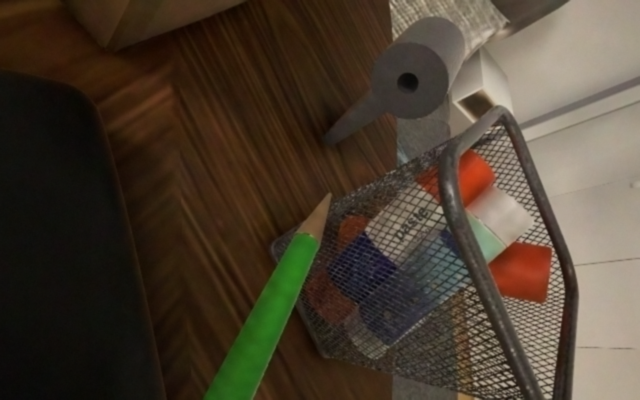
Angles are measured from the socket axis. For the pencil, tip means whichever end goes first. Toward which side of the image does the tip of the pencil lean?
Left
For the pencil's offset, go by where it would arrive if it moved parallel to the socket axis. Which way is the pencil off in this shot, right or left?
It's off to the left.
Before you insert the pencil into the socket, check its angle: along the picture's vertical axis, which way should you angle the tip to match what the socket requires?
Up
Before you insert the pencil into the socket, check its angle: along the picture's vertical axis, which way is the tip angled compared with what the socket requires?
Down
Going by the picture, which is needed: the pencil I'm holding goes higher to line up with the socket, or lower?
higher
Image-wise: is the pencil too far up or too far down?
Too far down
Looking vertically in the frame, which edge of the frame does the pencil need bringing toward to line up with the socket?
The top edge
